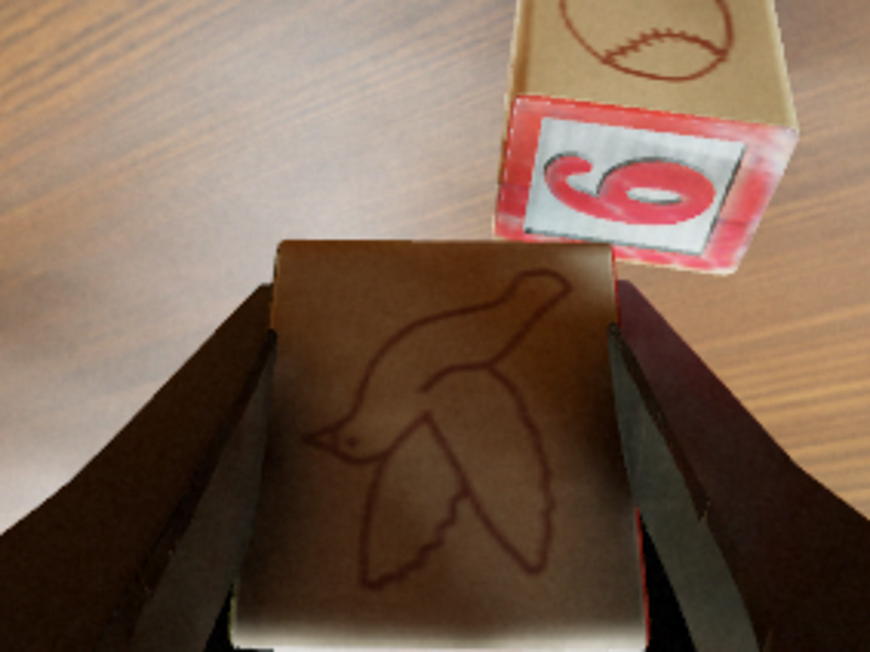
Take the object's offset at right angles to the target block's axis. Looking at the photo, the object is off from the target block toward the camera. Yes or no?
Yes

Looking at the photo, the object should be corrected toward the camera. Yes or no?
No

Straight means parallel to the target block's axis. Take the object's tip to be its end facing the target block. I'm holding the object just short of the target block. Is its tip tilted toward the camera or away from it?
Toward the camera.

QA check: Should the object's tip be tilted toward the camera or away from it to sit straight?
The tip should be tilted 13° away from the camera.

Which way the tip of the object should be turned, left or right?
It should be turned to the right.

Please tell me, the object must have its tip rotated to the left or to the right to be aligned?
To the right.

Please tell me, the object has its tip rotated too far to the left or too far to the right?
Too far to the left.

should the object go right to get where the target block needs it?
yes
